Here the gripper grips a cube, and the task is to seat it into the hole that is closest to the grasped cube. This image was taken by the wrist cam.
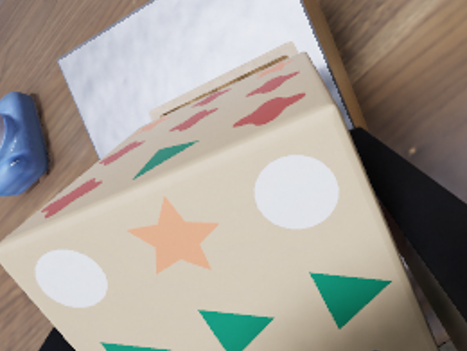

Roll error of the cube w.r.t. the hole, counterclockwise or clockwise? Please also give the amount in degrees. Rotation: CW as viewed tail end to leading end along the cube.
clockwise, 1°
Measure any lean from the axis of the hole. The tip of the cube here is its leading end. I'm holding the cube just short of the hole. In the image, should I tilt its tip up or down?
Down
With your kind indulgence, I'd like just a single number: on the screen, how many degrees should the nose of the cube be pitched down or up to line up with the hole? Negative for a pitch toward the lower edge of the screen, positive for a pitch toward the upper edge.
-12°
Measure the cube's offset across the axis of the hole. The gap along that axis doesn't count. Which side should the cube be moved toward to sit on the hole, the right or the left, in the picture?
left
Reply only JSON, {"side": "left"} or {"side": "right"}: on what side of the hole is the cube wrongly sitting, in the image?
{"side": "right"}
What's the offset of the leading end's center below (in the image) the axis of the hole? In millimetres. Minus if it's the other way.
-1.0
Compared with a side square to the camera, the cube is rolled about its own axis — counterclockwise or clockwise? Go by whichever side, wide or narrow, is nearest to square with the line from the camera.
counterclockwise
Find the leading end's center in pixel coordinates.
(258, 169)
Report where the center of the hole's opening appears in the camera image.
(248, 158)
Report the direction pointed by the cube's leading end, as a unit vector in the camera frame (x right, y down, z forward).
[0.05, -0.33, 0.94]
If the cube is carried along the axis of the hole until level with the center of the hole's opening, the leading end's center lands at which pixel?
(273, 157)
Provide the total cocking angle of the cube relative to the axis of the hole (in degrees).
18°
